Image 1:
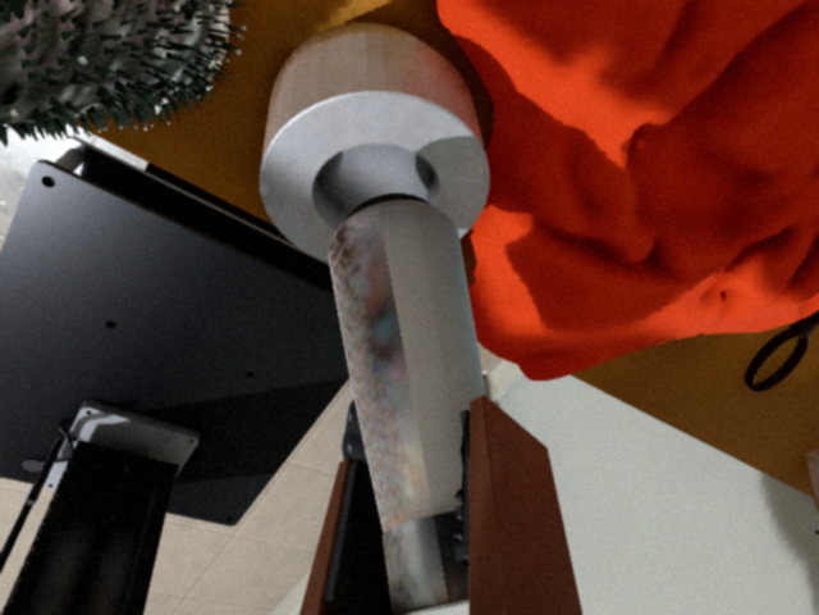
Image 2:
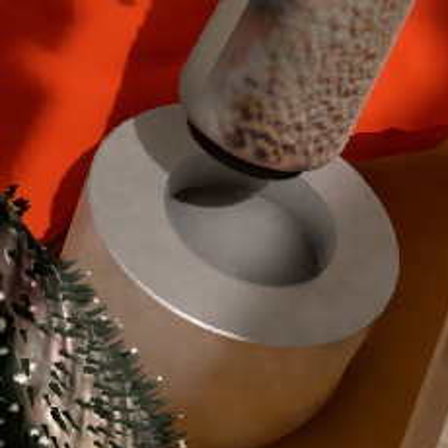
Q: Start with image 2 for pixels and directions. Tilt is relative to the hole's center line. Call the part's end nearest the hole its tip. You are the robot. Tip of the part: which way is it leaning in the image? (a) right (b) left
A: b
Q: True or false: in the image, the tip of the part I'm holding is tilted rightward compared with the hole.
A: False
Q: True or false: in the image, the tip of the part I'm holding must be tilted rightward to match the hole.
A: True
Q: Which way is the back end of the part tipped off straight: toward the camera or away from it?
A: The back end is tipped away from the camera.
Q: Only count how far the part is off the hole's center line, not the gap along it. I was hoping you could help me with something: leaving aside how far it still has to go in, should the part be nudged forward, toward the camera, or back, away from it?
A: back
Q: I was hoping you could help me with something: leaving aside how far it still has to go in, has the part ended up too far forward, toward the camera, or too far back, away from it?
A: forward
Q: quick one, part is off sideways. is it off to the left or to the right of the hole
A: to the left
